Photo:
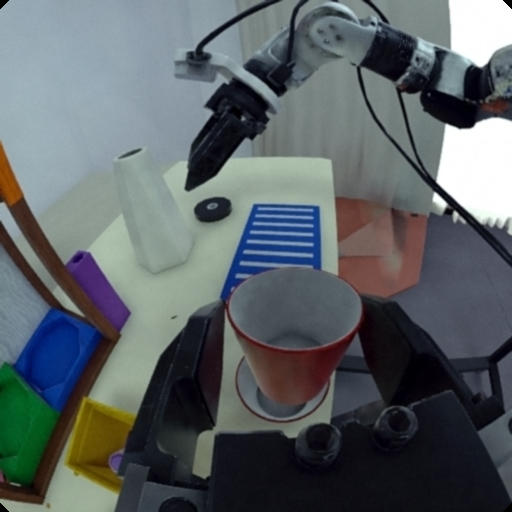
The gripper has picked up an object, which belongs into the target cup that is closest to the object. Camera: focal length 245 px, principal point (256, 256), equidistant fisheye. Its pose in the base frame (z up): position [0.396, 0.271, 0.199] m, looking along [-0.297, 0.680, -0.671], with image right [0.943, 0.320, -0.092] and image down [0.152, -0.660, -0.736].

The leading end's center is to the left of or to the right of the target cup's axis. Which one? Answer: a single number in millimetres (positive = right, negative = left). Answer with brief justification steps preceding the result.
Leading end at (291, 376), target cup at (282, 376)
Gap along the axis ≈ 11.2 mm
Pushed straight in, it lands at (291, 382)
Its miss has a component of 8.4 px right
Scale that way ≈ 1.79 px/mm
Offset = 8.4 / 1.79 = 4.7 mm
=> +4.7
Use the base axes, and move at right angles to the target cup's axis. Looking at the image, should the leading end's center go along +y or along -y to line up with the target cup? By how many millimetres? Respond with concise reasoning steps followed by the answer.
Move right ≈ -4.7 mm, along [0.98, 0.22, 0.00]
Move to the far side ≈ 3.6 mm, along [-0.22, 0.98, 0.00]
y: -4.7 × 0.22 + 3.6 × 0.98 = 2.5 mm
=> +y, 2.5 mm
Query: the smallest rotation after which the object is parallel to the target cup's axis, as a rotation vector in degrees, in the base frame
[16, 4, 0]
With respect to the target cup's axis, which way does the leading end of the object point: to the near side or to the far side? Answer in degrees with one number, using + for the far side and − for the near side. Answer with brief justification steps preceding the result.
If it were straight, the object would be seen about 19° from end-on
It's seen about 36° from end-on
Its back end leans 36 - 19 = 17° to the far side, so its leading end points to the near side
=> -17
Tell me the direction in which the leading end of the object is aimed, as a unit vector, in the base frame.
[0.06, -0.27, -0.96]
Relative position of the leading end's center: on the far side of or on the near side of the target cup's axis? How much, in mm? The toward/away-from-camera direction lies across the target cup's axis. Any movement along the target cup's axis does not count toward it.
Near side, 3.6 mm
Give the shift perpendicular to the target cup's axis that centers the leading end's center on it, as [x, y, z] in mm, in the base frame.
[-5.3, 2.5, 0.0]
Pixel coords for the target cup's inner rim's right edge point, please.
(327, 377)
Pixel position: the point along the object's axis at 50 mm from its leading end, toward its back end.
(295, 300)
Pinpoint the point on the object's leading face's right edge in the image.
(325, 376)
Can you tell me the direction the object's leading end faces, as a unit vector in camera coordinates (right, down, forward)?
[0.06, 0.90, 0.44]
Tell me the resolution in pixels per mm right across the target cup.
1.8
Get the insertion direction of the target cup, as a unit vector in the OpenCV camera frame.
[0.09, 0.74, 0.67]
